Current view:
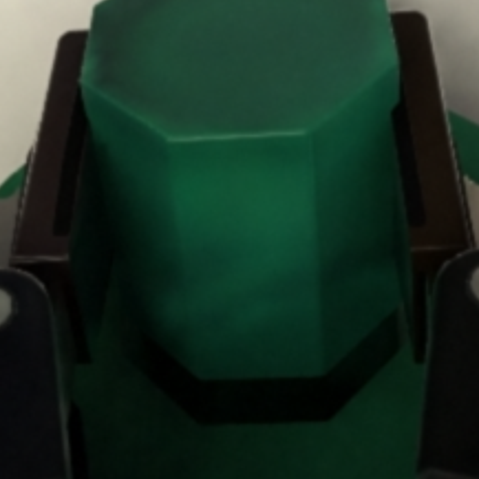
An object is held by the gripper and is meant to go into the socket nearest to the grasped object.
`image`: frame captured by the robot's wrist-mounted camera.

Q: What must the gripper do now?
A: Move the object 2.9 mm toward the camera. Then guide it straight in.

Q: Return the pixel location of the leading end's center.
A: (258, 264)

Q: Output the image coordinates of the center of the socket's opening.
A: (260, 297)

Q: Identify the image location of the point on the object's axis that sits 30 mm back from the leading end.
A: (240, 90)

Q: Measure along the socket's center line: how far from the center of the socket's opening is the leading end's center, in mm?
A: 3.0 mm

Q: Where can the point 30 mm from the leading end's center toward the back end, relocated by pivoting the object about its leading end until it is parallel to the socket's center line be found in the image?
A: (239, 92)

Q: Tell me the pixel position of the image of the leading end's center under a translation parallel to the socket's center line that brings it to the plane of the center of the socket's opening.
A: (260, 279)

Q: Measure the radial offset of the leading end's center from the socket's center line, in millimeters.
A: 3.0 mm
